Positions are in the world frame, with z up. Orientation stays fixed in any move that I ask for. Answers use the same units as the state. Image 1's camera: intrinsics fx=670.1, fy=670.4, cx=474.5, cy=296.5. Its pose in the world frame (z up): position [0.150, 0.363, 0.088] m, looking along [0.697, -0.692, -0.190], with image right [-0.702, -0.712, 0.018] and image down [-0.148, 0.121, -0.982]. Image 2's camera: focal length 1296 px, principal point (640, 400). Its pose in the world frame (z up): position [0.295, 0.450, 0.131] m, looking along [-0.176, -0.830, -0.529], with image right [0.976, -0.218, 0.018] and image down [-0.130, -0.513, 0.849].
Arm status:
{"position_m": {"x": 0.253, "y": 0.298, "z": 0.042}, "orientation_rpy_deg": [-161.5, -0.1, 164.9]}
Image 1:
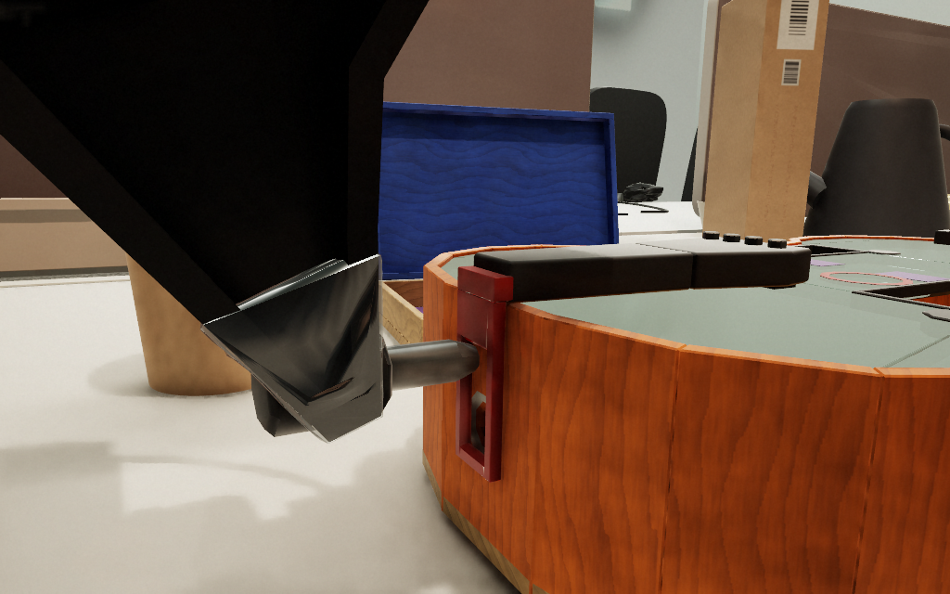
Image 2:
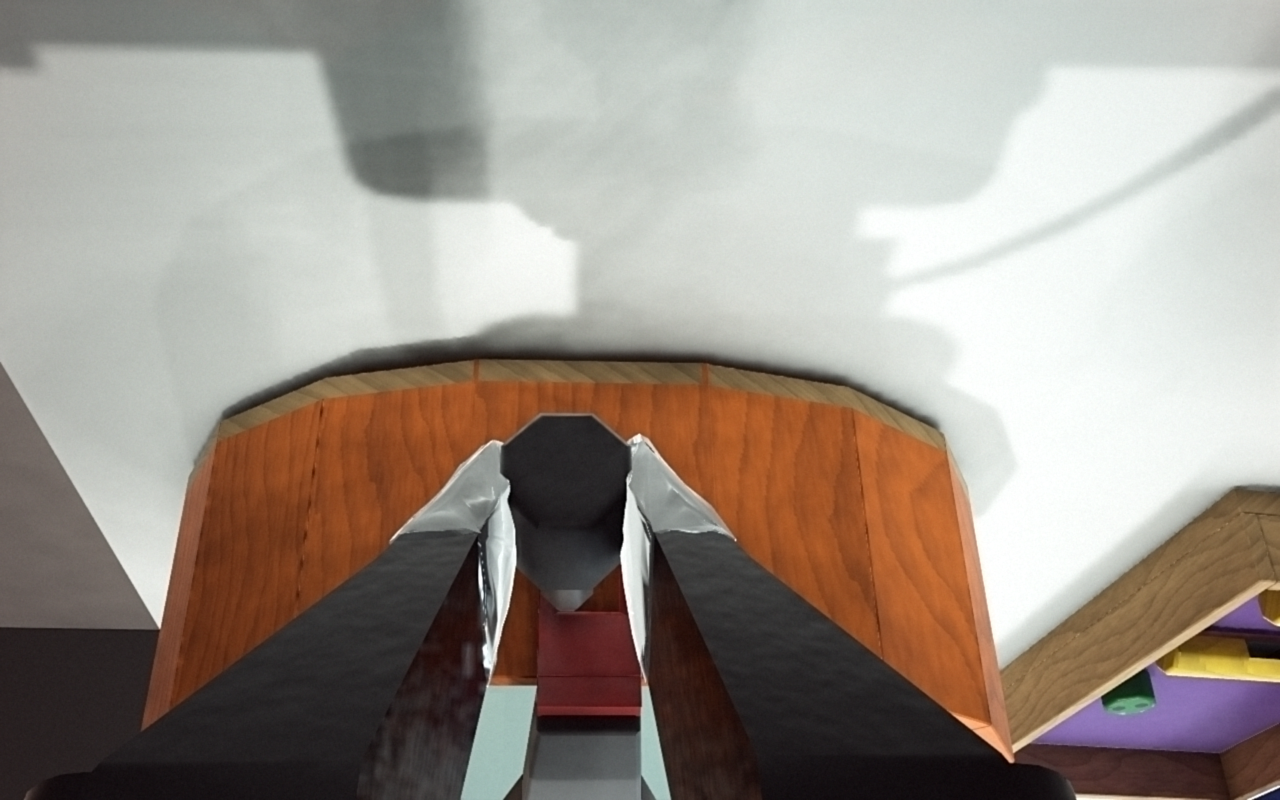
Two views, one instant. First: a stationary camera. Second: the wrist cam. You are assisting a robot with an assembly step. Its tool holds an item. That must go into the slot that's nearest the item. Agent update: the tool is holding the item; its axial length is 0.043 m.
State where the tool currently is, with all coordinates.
{"x": 0.253, "y": 0.298, "z": 0.042}
